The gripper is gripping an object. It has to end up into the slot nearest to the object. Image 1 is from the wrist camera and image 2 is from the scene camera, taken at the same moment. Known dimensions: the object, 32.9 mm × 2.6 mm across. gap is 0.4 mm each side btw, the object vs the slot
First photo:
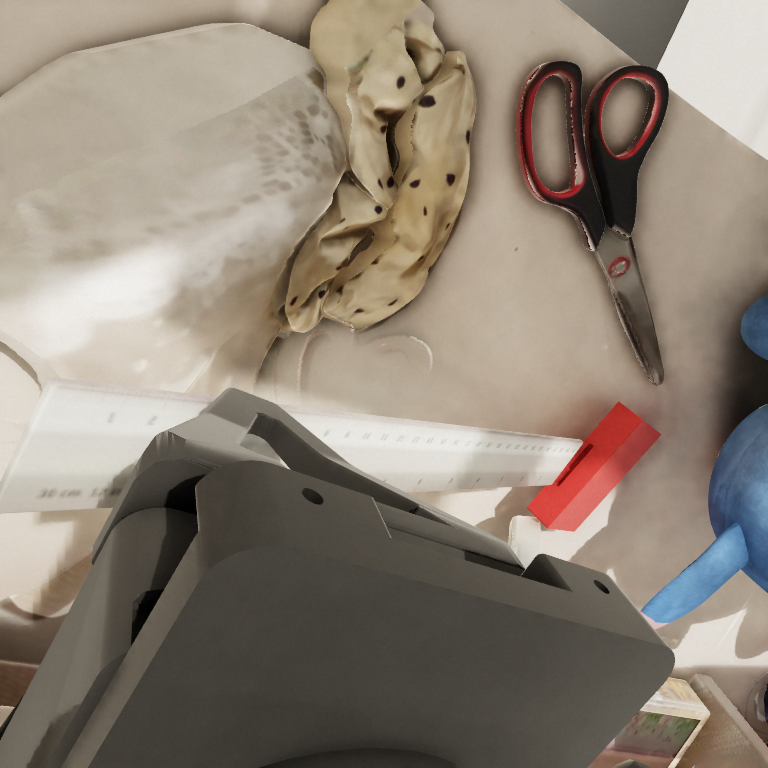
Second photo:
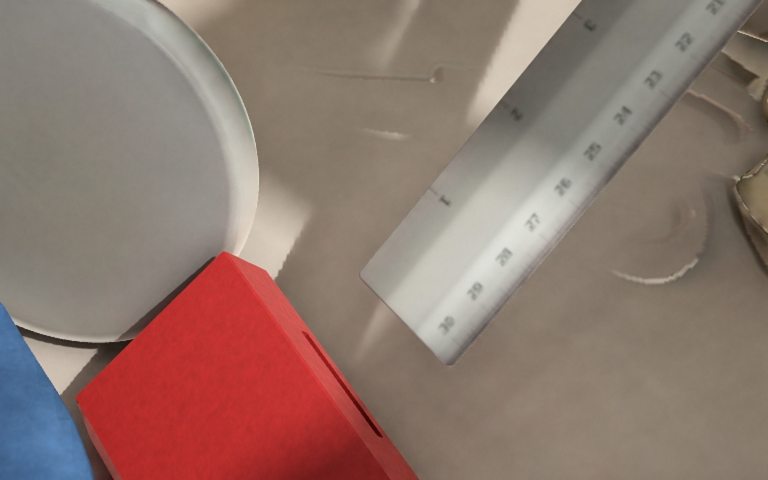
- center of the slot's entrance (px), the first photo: (574, 465)
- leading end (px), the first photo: (566, 462)
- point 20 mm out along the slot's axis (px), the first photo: (563, 460)
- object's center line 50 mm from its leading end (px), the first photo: (533, 461)
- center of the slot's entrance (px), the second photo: (341, 382)
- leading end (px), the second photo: (402, 321)
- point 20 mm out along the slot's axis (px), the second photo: (402, 324)
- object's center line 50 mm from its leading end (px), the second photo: (543, 152)
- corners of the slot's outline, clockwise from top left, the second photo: (300, 329), (306, 332), (384, 438), (377, 436)
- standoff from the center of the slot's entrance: 21.0 mm
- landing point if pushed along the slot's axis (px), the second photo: (337, 382)
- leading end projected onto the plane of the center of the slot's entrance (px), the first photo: (577, 466)
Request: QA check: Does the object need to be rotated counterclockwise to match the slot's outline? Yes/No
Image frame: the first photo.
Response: No
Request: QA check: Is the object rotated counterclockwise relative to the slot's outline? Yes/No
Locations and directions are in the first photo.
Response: Yes
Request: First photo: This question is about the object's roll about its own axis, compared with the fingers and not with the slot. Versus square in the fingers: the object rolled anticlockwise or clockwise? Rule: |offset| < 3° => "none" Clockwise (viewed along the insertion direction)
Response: none
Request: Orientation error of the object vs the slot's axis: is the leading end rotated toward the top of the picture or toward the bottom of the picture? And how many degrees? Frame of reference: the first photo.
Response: up, 7°
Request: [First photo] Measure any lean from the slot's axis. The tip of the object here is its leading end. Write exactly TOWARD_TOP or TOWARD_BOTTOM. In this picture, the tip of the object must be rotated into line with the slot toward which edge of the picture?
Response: TOWARD_BOTTOM
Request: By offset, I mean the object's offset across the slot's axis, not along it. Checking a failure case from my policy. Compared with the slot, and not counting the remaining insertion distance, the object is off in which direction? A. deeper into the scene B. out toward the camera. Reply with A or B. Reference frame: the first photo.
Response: B
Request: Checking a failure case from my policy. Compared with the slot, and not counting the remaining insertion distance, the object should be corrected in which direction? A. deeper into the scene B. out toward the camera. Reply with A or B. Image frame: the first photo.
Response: A
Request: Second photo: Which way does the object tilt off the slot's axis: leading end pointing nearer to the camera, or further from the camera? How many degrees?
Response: further, 1°
